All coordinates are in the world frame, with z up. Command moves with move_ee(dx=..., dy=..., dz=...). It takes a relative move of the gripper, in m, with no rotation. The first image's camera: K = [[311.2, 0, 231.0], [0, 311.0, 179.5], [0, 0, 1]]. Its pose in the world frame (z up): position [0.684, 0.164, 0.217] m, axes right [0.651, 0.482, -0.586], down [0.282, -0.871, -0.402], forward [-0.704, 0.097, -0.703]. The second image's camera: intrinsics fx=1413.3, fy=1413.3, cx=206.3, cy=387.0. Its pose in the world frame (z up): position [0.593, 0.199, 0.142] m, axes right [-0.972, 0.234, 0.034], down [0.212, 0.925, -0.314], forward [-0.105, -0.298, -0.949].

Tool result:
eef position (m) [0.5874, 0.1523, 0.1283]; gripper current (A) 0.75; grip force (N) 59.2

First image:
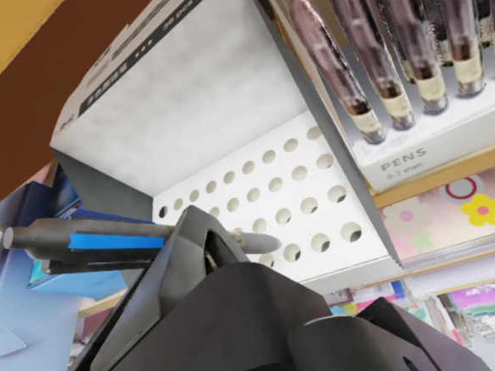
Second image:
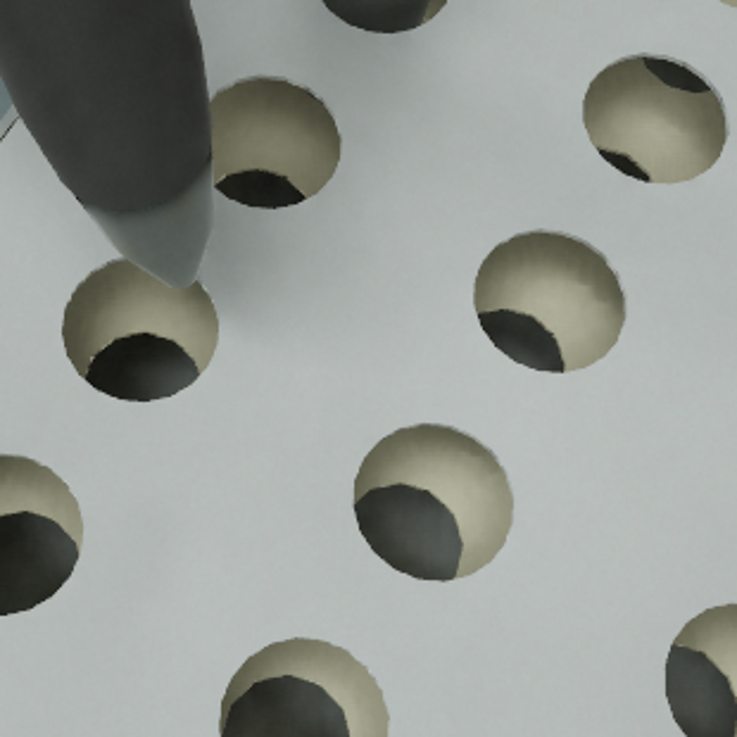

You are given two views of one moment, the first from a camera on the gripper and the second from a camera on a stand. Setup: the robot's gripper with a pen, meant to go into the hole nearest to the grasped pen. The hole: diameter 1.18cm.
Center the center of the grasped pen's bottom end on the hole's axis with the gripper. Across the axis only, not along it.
move_ee(dx=0.0027, dy=-0.0012, dz=0.0000)
